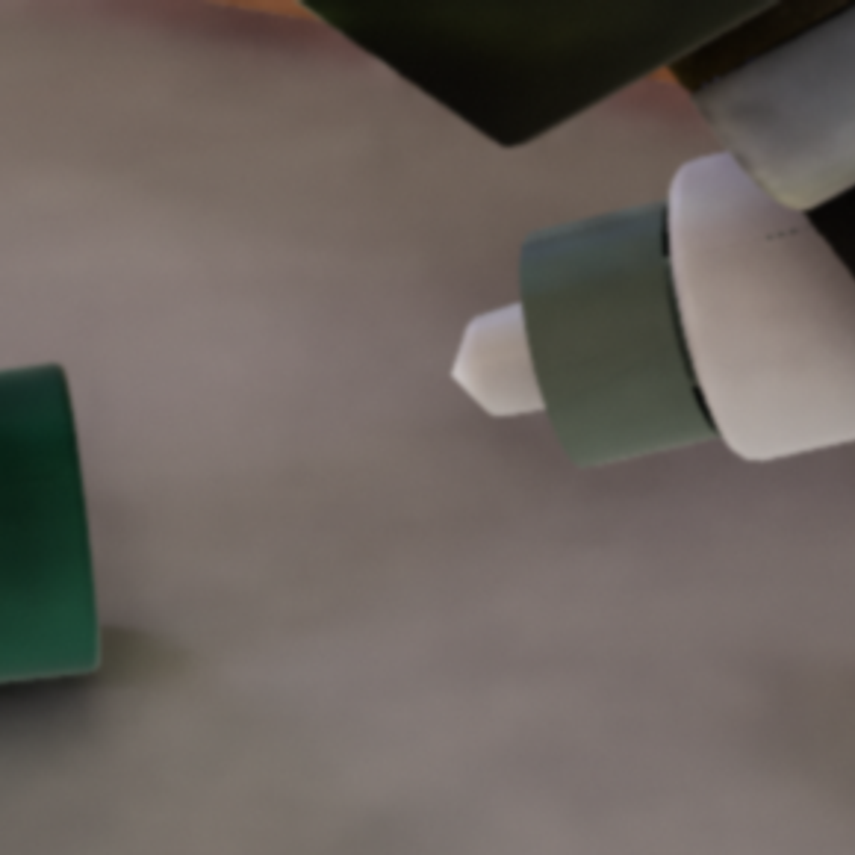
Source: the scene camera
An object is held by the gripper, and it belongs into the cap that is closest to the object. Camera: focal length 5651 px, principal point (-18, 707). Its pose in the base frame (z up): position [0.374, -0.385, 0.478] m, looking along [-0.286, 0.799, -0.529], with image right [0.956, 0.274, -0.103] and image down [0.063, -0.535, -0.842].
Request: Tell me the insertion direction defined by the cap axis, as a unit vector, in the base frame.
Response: [-0.94, -0.34, 0.01]
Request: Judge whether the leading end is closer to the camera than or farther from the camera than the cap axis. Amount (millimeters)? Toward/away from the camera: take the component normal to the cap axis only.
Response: Unclear from this view: somewhere between 20.0 mm closer and 3.0 mm farther. I'd look again from closer, or from another side.
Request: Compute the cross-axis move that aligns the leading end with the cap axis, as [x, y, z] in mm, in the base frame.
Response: [0.9, -2.4, -5.1]
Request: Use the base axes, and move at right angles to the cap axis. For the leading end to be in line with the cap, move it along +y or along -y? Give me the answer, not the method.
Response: -y
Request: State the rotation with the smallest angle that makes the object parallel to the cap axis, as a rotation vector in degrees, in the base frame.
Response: [-5, 14, 15]
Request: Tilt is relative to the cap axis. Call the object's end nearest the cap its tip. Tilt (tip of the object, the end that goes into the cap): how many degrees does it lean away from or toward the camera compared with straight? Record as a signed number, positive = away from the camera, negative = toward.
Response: 20°
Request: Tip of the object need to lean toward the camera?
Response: Yes
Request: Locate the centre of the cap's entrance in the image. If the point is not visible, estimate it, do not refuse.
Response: (81, 516)
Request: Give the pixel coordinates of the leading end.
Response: (451, 374)
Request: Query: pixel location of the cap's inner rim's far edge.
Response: (77, 515)
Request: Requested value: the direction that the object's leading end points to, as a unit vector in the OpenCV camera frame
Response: [-0.92, 0.20, 0.34]
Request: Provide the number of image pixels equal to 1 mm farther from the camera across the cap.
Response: 0.5
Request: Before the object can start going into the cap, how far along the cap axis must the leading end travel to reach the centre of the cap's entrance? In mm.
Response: 22.9 mm
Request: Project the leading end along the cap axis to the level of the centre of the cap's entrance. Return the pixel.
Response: (70, 421)
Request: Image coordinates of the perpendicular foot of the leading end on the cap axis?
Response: (462, 470)
